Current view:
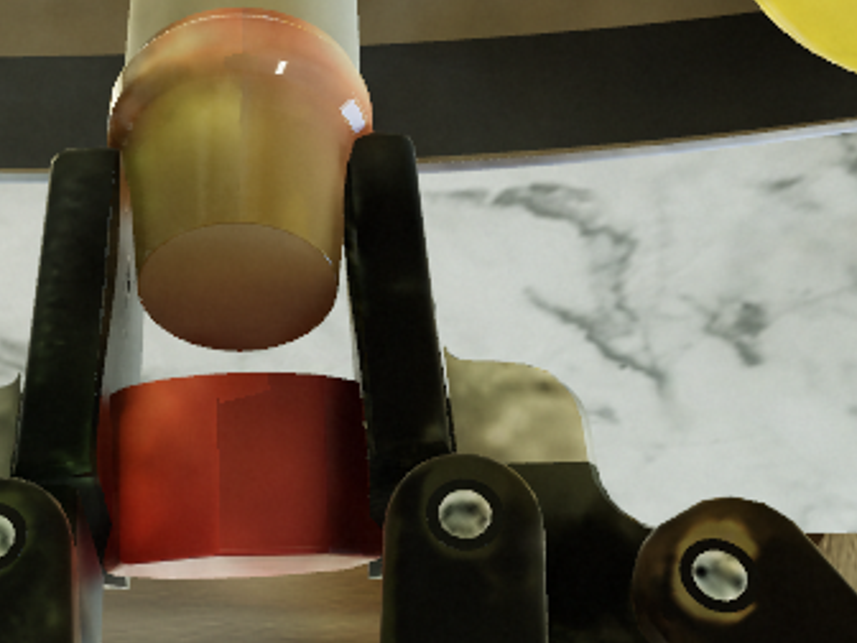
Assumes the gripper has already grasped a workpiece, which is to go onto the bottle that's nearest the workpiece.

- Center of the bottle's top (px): (237, 290)
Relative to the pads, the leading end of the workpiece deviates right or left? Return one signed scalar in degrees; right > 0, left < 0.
0
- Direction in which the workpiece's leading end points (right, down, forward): [-0.04, -0.93, 0.37]
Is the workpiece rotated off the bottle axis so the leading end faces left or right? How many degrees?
Left, 3°
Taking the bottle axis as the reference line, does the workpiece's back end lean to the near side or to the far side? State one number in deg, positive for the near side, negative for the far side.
-27
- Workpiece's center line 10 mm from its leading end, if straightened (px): (235, 493)
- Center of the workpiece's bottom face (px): (237, 396)
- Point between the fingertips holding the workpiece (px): (239, 196)
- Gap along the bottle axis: 6.6 mm
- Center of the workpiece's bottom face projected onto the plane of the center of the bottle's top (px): (238, 337)
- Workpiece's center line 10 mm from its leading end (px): (241, 511)
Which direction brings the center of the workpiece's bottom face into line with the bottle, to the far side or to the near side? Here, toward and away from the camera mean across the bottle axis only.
Near side
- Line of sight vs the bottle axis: 50°
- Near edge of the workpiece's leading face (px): (241, 371)
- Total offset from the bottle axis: 6.7 mm
